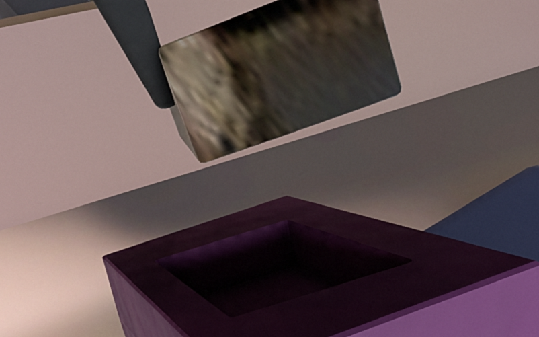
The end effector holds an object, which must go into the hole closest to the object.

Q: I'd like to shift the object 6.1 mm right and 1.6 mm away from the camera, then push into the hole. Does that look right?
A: Not yet. That move goes the wrong way. Tilt the object's back end 6 degrees right, pivoting on its leading end. Twist it 16 degrees counterclockwise, as seen from its back end. Move the object 6.1 mm left and 1.6 mm away from the camera. Then push it straight in.
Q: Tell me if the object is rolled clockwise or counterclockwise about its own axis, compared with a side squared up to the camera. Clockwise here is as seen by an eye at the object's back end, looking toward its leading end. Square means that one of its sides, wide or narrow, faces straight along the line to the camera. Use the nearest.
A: Counterclockwise
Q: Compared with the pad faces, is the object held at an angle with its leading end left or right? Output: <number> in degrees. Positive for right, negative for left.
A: -2
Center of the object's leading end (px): (271, 122)
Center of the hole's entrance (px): (265, 260)
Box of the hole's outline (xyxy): [154, 217, 414, 323]
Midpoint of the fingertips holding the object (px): (253, 62)
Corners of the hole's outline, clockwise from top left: (154, 260), (284, 217), (414, 260), (237, 323)
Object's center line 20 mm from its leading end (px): (240, 15)
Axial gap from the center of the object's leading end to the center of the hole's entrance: 27.6 mm
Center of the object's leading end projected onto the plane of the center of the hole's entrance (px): (296, 257)
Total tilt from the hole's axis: 6 degrees
